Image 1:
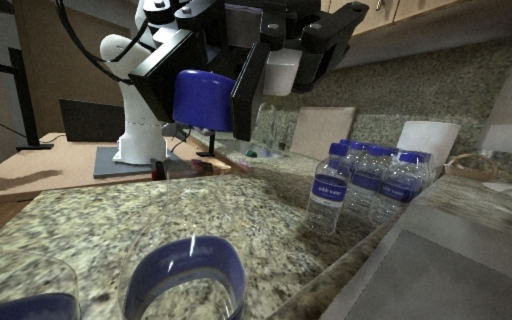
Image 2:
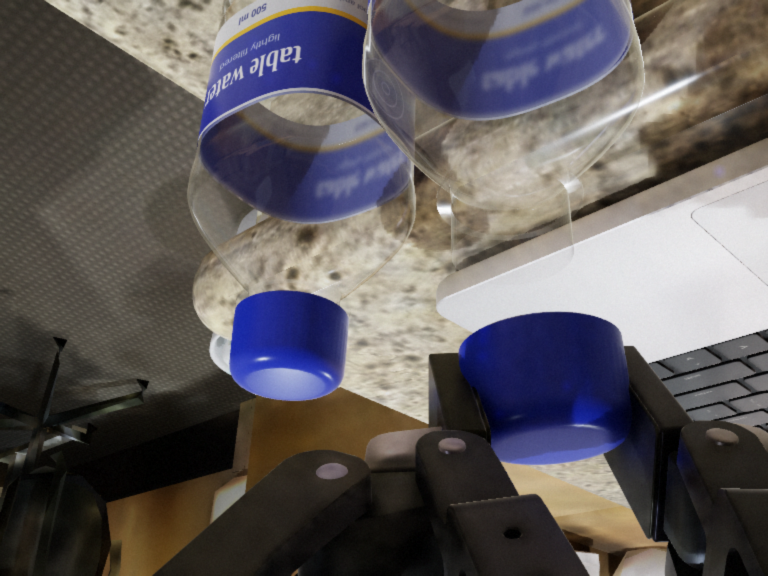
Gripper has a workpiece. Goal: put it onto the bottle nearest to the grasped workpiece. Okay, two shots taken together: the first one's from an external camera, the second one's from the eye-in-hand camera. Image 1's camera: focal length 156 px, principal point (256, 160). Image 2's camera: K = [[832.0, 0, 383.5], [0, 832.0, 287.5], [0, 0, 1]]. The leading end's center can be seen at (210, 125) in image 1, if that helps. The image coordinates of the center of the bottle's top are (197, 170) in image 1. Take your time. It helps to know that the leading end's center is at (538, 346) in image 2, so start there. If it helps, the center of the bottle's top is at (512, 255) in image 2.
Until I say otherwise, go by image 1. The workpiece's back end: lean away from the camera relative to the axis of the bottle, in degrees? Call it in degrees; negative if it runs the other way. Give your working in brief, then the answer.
If it were straight, the workpiece would be seen about 86° from end-on
It's seen about 85° from end-on
Its back end leans 86 - 85 = 1° toward the camera, so its leading end points away from the camera
Final answer: -1
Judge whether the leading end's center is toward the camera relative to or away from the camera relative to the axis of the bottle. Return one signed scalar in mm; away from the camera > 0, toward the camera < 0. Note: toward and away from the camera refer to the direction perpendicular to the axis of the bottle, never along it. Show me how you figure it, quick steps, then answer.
Image 1: leading end at (210, 125), bottle at (197, 170)
Image 2: leading end at (538, 346), bottle at (512, 255)
Let g be the gap along the axis, d the offset away from image 1's camera, and s the offset to the right in image 1
s ≈ 4.7 mm
In image 1 it looks 21.2 mm out along the axis: 0.94 g + 0.33 d - 0.01 s = 21.2
In image 2 it looks 17.8 mm out along the axis: 0.86 g - 0.49 d - 0.13 s = 17.8
Solving: g = 22.1 mm, d = 1.3 mm
Final answer: 1.3
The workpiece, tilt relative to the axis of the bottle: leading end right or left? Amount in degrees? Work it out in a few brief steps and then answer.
Leading end at (210, 125)
20 mm back along its center line: (215, 79)
If it were straight, that would be at (213, 79)
The difference has a component of 2.3 px right
At about 2.41 px/mm, that's 2.3 / 2.41 = 1.0 mm
Its back end leans asin(1.0 / 20) = 3° that way, so its leading end points left
Final answer: Left, 3 degrees
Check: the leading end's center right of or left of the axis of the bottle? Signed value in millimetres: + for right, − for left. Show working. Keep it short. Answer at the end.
Leading end at (210, 125), bottle at (197, 170)
Gap along the axis ≈ 22.1 mm
Pushed straight on, it lands at (207, 170)
Its miss has a component of 9.9 px right
Scale that way ≈ 2.13 px/mm
Offset = 9.9 / 2.13 = 4.6 mm
Final answer: 4.6
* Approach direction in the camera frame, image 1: [-0.14, 0.96, 0.24]
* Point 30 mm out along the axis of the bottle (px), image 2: (519, 389)
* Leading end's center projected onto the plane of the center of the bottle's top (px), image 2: (532, 248)
